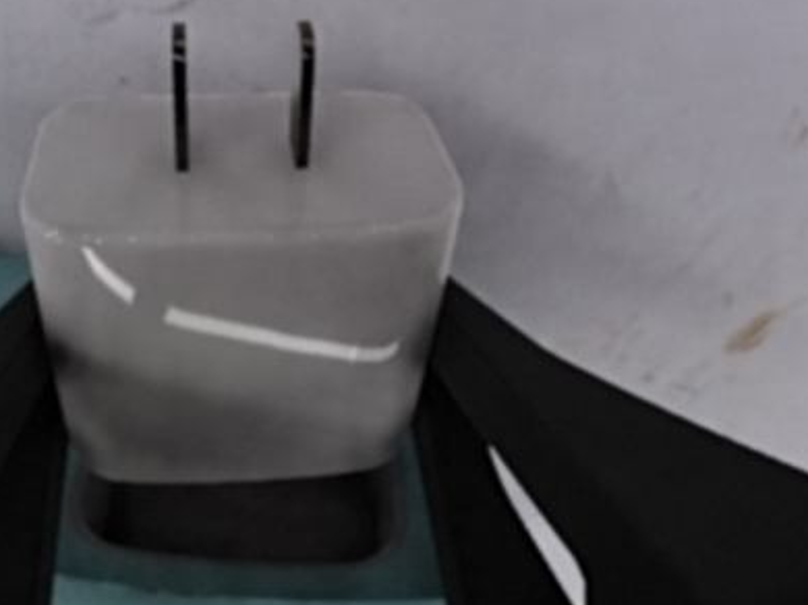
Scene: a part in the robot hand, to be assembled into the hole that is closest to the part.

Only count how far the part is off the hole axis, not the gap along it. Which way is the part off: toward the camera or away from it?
Away from the camera, 2.6 mm.

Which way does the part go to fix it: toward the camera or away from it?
Toward the camera, 2.6 mm.

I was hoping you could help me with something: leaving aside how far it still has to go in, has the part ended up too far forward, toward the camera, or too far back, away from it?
back

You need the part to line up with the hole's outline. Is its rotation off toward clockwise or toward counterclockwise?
It's off toward counterclockwise.

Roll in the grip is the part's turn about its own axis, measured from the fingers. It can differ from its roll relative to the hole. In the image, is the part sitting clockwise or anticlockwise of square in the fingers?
anticlockwise

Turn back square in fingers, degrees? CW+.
+2°

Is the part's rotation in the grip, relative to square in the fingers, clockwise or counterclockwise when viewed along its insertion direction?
Counterclockwise
